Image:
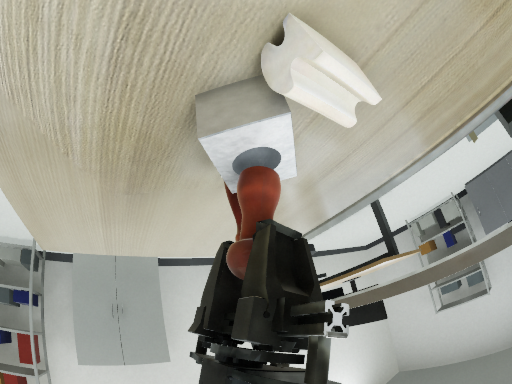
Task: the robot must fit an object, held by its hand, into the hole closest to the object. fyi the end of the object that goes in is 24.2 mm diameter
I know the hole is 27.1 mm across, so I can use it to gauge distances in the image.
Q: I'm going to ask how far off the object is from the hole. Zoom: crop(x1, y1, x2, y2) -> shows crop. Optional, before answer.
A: crop(190, 140, 310, 260)
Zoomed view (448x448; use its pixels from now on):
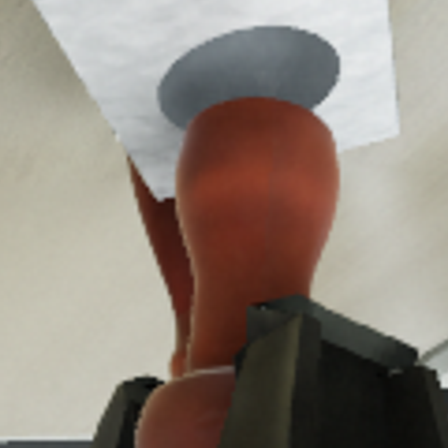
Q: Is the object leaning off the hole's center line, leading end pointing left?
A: No
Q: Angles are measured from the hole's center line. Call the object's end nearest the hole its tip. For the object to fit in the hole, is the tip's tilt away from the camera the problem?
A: Yes
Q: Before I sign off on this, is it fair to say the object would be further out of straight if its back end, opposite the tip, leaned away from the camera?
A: No
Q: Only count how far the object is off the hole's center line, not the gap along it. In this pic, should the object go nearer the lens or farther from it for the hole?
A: Nearer
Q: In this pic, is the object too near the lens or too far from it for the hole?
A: Too far
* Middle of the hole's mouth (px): (250, 85)
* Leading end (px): (259, 142)
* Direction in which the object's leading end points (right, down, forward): [0.04, -0.84, 0.54]
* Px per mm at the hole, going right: 6.9
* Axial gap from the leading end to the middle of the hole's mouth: 4.2 mm
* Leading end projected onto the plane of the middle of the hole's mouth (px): (253, 119)
